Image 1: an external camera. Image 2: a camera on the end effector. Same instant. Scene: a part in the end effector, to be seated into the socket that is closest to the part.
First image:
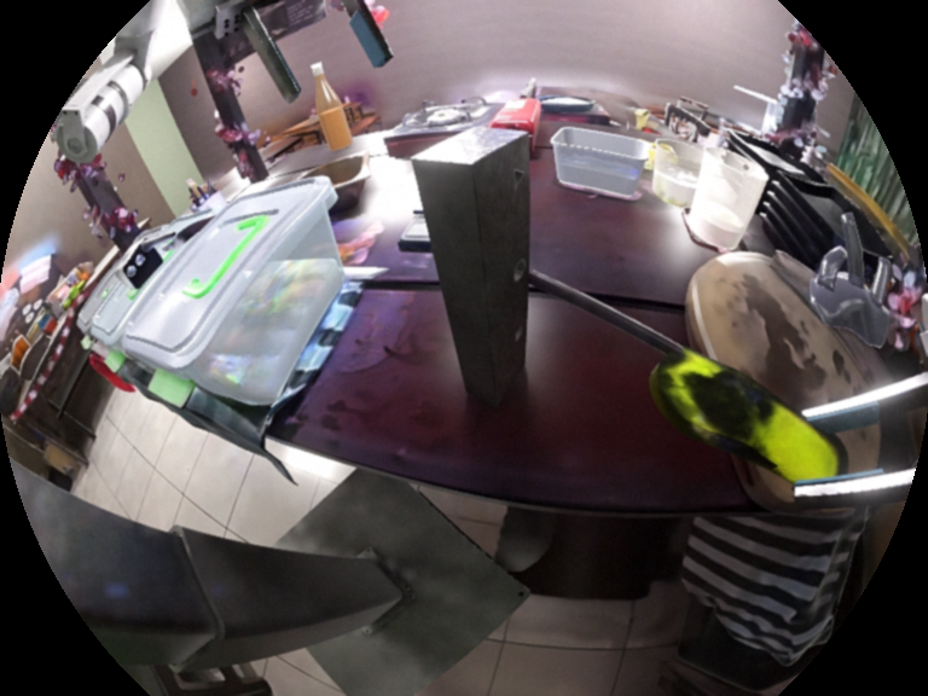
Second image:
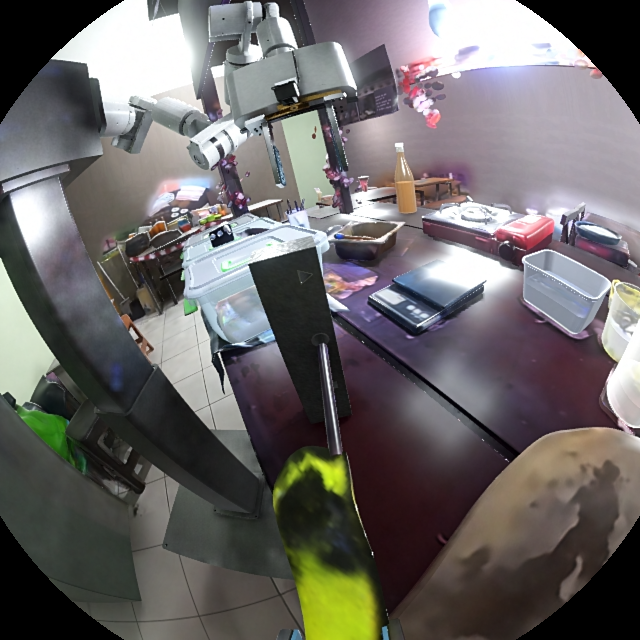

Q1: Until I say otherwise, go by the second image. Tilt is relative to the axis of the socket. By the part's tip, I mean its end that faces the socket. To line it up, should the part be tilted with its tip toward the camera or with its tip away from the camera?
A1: Tilt it 4° with its tip away from the camera.
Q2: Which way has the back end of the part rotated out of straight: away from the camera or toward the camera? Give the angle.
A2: Away from the camera, 4°
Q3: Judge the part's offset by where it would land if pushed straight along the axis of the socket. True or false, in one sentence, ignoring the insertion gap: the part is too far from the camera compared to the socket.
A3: True, it is too far from the camera.
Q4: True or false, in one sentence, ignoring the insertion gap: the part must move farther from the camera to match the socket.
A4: False, it must not move farther from the camera.
